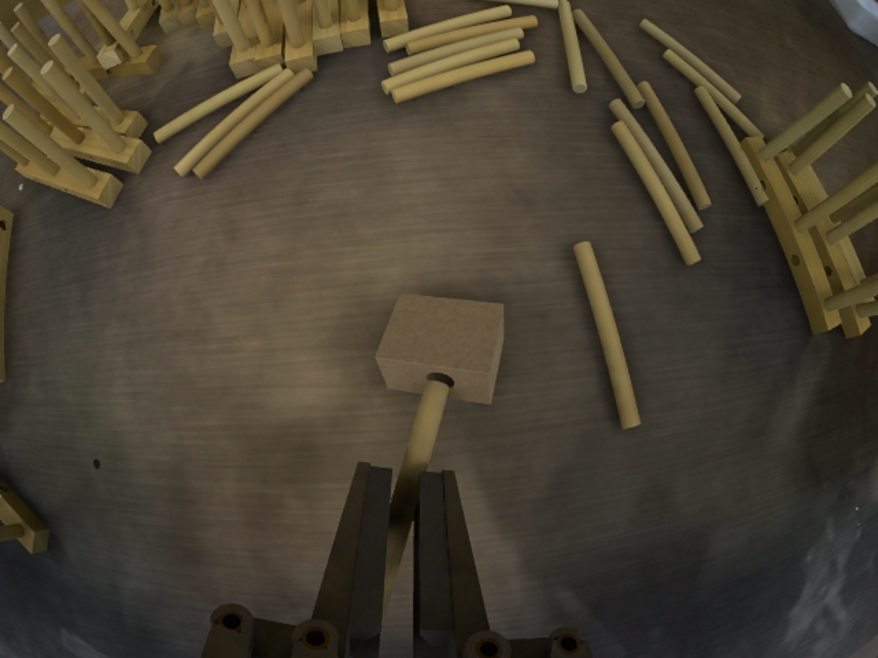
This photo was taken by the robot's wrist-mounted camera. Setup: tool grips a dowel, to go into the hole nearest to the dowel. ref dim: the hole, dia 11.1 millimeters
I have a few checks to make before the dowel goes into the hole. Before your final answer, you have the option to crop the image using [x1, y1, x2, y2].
[370, 320, 510, 460]
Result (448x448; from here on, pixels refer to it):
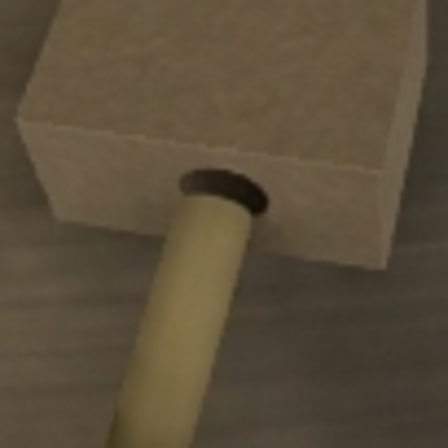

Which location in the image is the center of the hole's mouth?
(224, 193)

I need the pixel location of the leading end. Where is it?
(216, 208)

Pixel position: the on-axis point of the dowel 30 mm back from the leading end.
(149, 440)

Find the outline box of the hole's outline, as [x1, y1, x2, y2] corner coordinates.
[179, 167, 269, 218]

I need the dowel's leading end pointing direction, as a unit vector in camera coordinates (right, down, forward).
[0.25, -0.84, 0.47]

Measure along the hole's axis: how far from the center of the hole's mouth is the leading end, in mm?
0.8 mm

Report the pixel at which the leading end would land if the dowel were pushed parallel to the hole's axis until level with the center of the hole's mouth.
(217, 202)

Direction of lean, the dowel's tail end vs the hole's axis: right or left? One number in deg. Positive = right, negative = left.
0

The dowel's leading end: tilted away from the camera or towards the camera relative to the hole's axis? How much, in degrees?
towards, 8 deg

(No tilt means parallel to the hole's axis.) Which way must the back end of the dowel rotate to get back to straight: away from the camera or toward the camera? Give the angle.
Toward the camera, 8°

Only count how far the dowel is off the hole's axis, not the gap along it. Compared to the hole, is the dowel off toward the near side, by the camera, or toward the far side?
Toward the far side, 2.5 mm.

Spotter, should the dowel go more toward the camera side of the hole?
Yes
